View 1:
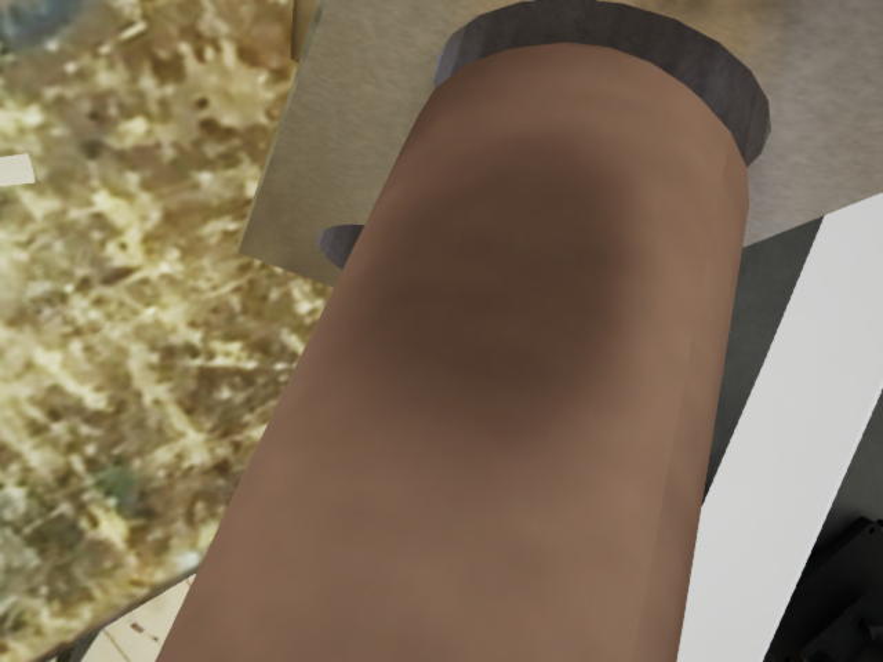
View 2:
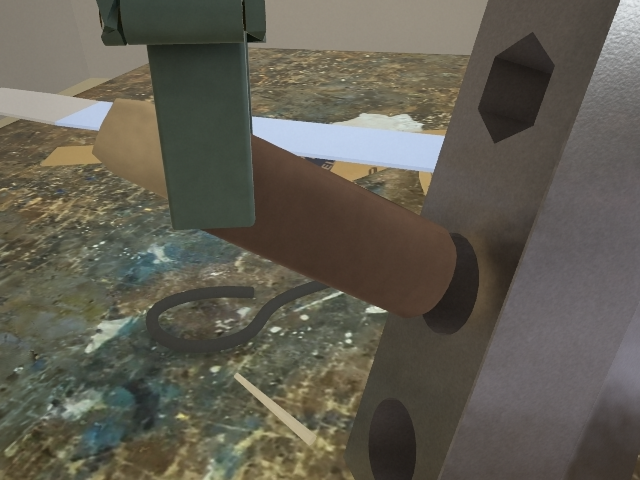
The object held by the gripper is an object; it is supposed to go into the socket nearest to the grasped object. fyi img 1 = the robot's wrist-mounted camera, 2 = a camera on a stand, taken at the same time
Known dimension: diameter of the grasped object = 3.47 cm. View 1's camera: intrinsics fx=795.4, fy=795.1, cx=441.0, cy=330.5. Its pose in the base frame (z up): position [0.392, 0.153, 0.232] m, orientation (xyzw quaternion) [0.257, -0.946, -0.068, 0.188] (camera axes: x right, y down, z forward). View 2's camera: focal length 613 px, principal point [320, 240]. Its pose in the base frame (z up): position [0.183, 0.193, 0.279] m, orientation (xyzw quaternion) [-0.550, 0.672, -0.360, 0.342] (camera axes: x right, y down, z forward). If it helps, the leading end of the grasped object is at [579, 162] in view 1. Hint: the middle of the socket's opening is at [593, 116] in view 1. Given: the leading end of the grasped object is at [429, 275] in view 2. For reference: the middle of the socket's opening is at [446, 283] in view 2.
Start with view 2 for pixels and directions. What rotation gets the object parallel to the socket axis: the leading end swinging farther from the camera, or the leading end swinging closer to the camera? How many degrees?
farther, 3 degrees
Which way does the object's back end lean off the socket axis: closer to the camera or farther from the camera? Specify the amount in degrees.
farther, 3 degrees
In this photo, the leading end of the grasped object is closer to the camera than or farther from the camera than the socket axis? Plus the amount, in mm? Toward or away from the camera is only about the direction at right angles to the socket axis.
0 mm
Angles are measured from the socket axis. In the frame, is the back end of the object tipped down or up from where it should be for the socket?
up
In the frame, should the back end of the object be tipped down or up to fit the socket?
down
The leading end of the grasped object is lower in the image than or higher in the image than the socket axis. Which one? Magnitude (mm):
higher, 2 mm
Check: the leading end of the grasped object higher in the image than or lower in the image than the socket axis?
higher
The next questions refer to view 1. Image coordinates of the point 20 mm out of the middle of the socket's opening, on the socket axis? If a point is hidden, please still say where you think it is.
[552, 280]
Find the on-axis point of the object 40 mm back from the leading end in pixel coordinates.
[469, 507]
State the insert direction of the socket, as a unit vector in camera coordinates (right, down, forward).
[0.27, -0.93, 0.27]
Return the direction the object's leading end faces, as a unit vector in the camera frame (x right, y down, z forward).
[0.31, -0.81, 0.51]
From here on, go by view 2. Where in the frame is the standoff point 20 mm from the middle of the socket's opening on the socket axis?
[397, 277]
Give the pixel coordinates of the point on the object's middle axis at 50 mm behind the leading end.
[306, 218]
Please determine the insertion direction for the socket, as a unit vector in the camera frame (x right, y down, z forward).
[0.92, 0.14, 0.38]
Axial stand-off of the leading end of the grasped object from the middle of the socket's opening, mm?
7 mm
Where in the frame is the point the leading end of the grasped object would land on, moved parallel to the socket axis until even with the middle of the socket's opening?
[446, 278]
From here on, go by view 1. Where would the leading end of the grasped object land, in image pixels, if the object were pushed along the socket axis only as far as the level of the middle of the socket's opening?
[593, 106]
